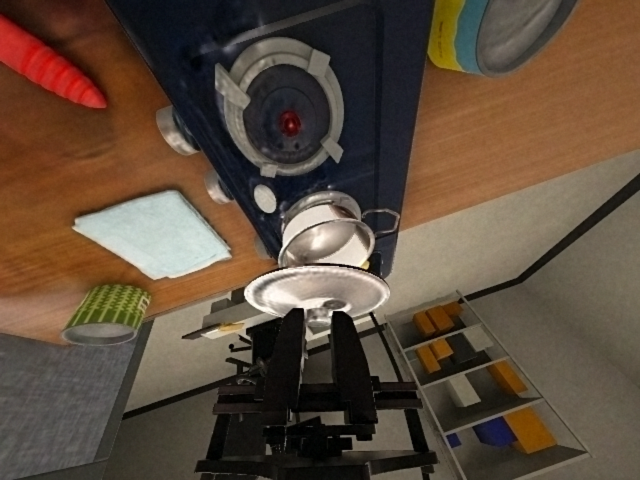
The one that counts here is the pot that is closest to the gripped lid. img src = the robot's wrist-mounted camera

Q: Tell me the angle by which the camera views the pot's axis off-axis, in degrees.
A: 54
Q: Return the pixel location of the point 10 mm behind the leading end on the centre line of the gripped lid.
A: x=318, y=313
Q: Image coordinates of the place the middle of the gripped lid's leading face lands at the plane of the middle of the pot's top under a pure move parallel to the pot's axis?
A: x=305, y=249
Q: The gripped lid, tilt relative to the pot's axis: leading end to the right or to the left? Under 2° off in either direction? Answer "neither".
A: right
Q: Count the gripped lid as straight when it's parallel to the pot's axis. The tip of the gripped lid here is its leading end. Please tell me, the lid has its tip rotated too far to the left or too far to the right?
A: Too far to the right.
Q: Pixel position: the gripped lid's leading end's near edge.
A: x=300, y=262
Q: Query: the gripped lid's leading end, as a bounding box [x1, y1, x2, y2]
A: [245, 262, 389, 318]
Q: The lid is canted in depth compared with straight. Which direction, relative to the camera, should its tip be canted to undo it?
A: Away from the camera
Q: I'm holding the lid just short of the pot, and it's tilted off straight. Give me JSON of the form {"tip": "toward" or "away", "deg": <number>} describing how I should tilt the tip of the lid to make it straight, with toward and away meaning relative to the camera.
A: {"tip": "away", "deg": 3}
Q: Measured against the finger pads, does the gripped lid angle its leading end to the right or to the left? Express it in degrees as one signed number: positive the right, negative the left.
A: 0
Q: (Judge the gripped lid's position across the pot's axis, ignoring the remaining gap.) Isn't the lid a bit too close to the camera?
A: Yes
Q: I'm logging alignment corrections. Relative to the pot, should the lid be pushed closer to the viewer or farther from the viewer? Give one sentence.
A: It should be pushed farther from the viewer.
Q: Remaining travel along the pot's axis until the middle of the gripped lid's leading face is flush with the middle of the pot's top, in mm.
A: 45.7 mm
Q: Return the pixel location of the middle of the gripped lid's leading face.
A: x=318, y=298
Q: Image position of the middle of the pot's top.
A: x=328, y=258
